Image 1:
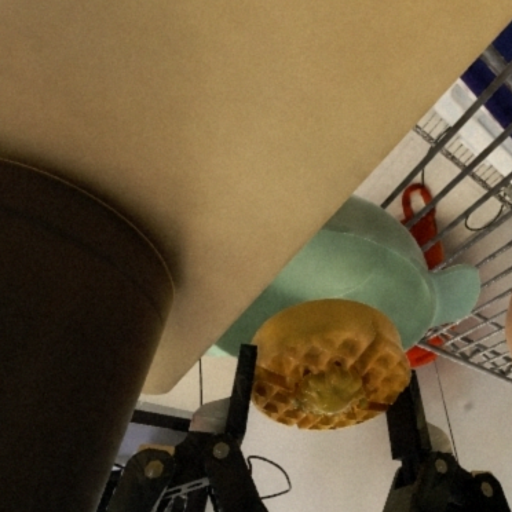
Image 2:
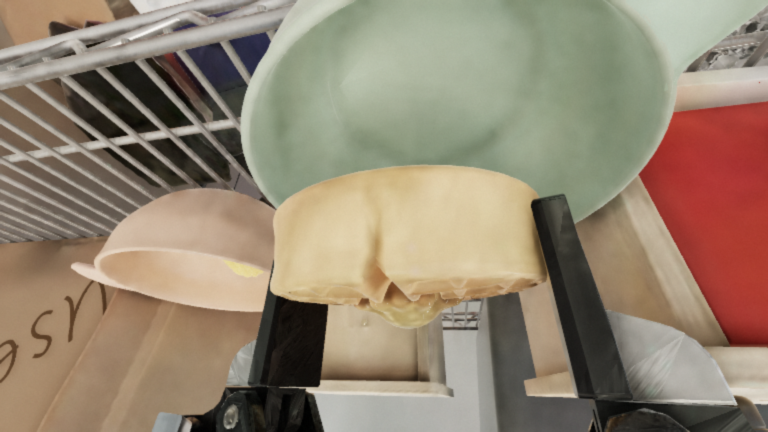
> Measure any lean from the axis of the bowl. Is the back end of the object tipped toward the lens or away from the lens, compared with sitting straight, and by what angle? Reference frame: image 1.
Toward the lens, 12.2°
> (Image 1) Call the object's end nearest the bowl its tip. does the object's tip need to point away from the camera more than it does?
no
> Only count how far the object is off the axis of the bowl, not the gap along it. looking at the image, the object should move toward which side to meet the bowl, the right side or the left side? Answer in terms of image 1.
the left side
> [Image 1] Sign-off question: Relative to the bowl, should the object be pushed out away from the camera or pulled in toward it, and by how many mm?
In toward the camera, 7.5 mm
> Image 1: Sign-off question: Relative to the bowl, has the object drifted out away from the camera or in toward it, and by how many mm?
Out away from the camera, 7.5 mm
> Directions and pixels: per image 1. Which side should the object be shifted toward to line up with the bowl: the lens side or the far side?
the lens side
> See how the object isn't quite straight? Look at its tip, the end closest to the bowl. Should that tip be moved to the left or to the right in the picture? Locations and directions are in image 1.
Right
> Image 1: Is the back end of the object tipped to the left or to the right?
right
